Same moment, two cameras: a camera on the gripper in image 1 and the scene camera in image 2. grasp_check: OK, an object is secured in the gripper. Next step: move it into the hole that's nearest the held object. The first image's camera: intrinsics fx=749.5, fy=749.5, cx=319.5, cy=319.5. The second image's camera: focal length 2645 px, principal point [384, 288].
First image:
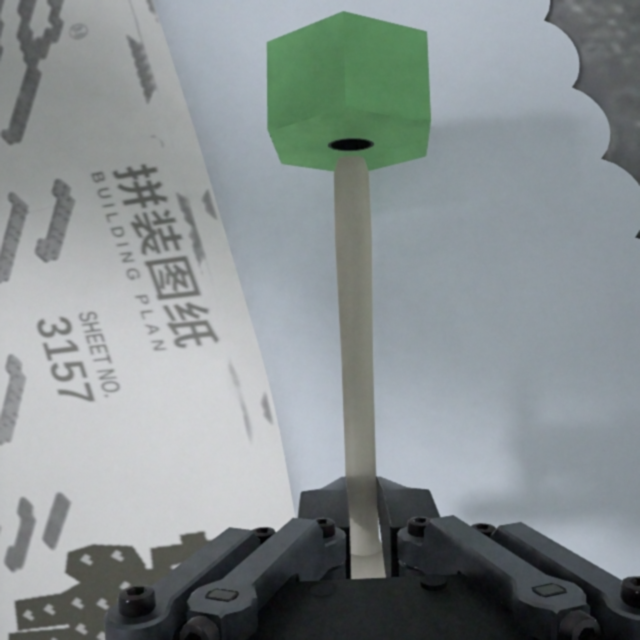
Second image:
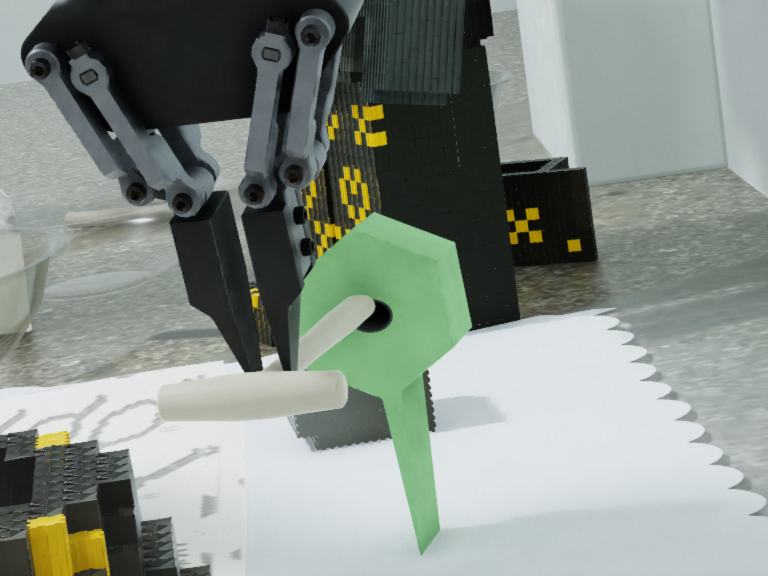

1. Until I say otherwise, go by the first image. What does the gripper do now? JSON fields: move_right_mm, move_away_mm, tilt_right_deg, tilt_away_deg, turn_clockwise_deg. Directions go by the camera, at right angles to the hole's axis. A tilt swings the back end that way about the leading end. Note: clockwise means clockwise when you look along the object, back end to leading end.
{"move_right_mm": 0.1, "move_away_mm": 5.7, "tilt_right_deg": 0, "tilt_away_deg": 1, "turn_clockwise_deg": 0}
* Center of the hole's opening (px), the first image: [350, 144]
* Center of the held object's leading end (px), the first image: [350, 156]
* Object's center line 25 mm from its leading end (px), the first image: [353, 230]
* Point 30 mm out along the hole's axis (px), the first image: [353, 232]
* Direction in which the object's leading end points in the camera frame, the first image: [-0.02, -0.99, 0.16]
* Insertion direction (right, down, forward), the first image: [-0.02, -0.99, 0.15]
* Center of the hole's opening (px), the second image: [370, 315]
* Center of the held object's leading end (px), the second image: [362, 303]
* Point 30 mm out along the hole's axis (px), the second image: [347, 336]
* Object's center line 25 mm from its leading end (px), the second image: [343, 319]
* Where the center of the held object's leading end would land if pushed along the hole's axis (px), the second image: [367, 299]
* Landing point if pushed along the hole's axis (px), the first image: [350, 138]

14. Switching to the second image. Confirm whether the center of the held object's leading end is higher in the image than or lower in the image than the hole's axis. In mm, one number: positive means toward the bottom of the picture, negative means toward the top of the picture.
-5.6
